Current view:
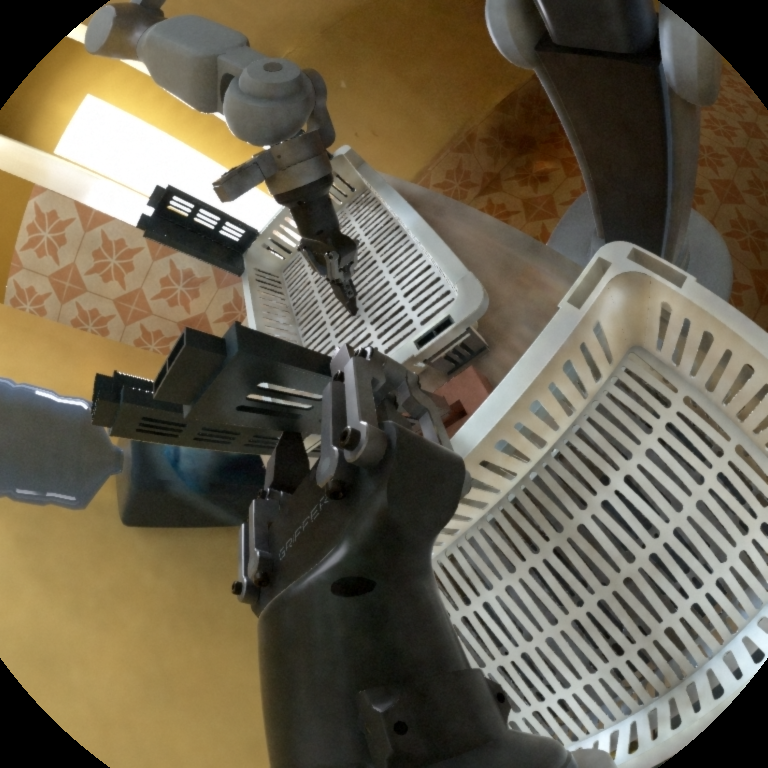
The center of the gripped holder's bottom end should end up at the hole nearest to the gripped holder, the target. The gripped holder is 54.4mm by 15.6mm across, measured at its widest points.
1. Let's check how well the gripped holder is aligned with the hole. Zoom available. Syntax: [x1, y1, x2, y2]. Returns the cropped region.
[270, 290, 520, 540]
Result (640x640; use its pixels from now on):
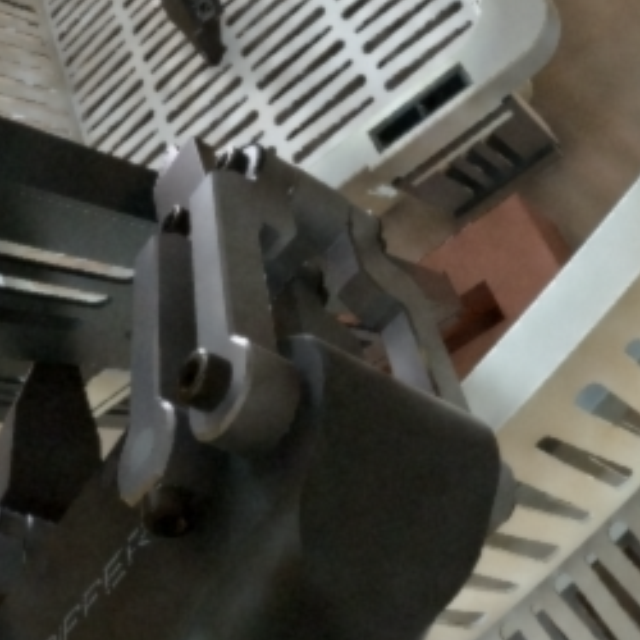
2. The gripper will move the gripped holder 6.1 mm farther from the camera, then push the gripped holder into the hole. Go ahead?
Not yet. That move goes the wrong way. Move the gripped holder 6.1 mm closer to the camera. Then guide it straight in.
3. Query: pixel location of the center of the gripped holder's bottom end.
x=413, y=335
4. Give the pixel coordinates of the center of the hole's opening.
x=432, y=339
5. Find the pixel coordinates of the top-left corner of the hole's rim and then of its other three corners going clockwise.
x=364, y=358, x=484, y=279, x=506, y=318, x=382, y=397
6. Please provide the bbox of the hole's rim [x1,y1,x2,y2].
[364, 279, 506, 397]
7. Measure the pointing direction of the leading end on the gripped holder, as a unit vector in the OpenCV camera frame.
[0.56, 0.18, 0.81]
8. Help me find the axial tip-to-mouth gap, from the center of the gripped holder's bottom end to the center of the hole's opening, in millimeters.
4.1
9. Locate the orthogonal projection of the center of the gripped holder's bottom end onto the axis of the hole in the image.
x=427, y=338
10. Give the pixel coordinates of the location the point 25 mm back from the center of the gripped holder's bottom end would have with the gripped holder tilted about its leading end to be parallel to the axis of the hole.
x=379, y=326
